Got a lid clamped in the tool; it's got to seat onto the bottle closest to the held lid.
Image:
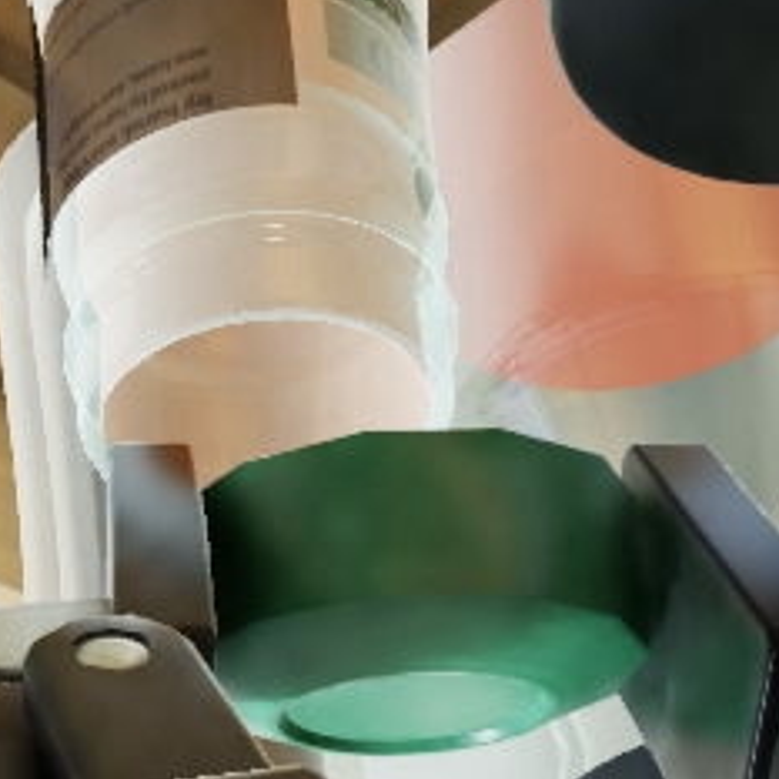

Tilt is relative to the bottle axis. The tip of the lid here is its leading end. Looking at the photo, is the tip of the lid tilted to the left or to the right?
To the right.
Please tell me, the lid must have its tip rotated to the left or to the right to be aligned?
To the left.
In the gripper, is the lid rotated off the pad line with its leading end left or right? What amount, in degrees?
Left, 1°
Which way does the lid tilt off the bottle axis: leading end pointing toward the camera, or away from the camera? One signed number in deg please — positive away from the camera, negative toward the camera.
-10
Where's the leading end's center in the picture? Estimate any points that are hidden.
(396,527)
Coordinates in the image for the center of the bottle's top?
(265,427)
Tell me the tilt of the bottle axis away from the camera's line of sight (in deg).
54°
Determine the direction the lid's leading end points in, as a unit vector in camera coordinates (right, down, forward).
[-0.02, -0.93, 0.36]
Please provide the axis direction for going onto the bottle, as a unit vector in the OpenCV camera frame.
[-0.02, -0.86, 0.51]
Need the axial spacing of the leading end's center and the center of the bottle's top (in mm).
12.5 mm
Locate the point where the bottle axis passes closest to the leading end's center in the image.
(275,540)
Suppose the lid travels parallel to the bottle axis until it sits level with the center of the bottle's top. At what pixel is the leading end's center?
(382,413)
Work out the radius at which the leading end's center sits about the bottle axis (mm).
10.8 mm
